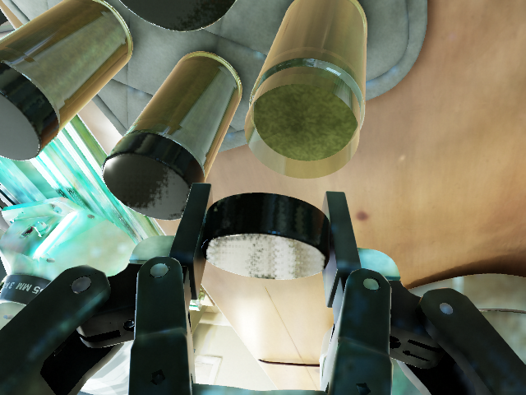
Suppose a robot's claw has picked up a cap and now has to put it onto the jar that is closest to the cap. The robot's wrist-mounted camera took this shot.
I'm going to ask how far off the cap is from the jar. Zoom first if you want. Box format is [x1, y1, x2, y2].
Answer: [100, 20, 420, 340]
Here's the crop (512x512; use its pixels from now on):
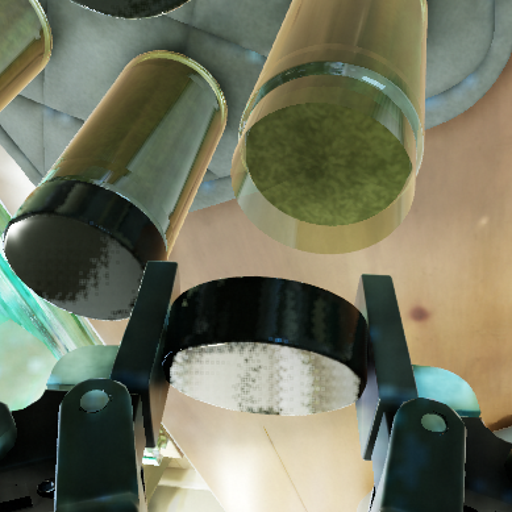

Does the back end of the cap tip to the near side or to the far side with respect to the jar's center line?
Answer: far side

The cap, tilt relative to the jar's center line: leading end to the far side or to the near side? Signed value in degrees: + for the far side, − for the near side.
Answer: -12.0

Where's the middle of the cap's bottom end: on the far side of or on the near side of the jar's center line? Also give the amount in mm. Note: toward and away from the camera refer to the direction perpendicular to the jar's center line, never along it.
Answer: far side, 24.6 mm

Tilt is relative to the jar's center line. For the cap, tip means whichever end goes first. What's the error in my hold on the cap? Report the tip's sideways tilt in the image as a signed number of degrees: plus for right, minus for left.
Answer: -7.3°
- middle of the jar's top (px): [325, 163]
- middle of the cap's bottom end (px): [268, 326]
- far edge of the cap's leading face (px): [258, 362]
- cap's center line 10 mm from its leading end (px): [264, 368]
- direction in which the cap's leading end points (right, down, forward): [0.10, -0.86, 0.50]
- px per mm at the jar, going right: 4.4
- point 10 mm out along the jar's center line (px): [319, 190]
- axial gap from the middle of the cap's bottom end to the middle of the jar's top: 30.1 mm
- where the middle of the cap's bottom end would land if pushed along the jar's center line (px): [290, 237]
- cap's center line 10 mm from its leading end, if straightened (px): [259, 362]
